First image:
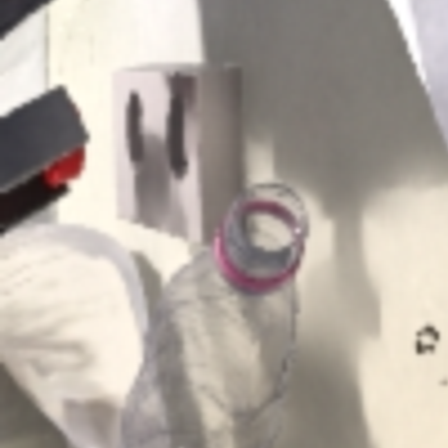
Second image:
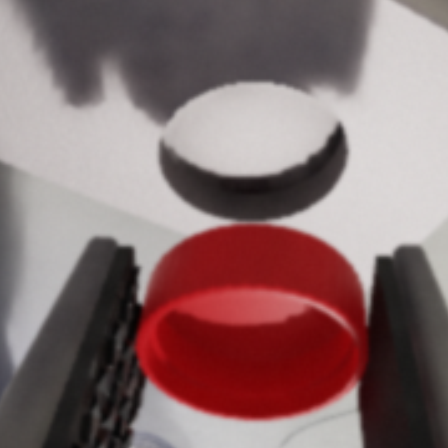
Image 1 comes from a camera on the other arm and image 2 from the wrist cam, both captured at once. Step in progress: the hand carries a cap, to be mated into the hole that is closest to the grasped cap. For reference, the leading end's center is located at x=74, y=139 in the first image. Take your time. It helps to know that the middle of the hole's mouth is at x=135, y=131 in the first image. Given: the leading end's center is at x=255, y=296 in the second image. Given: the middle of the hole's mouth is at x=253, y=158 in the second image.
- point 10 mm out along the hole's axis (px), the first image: x=112, y=135
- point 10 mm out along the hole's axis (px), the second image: x=254, y=202
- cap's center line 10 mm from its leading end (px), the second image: x=251, y=353
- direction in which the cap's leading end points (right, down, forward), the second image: [0.13, -0.55, 0.83]
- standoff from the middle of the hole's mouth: 26 mm
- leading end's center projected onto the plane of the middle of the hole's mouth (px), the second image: x=253, y=167
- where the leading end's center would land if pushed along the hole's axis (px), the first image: x=134, y=126
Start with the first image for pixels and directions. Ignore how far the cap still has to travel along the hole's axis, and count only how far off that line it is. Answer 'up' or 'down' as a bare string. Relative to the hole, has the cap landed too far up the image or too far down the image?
up
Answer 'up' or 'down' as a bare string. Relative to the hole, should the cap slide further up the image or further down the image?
down
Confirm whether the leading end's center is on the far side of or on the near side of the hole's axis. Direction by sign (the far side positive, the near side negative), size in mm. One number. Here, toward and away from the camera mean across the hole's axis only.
1
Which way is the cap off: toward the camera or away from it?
Away from the camera, 1 mm.
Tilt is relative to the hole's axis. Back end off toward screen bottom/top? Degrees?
Toward screen bottom, 3°
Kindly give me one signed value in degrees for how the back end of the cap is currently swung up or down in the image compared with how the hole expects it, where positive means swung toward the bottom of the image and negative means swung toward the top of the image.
+3°
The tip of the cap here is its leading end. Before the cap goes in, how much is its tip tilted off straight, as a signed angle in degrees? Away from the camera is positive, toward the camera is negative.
+5°
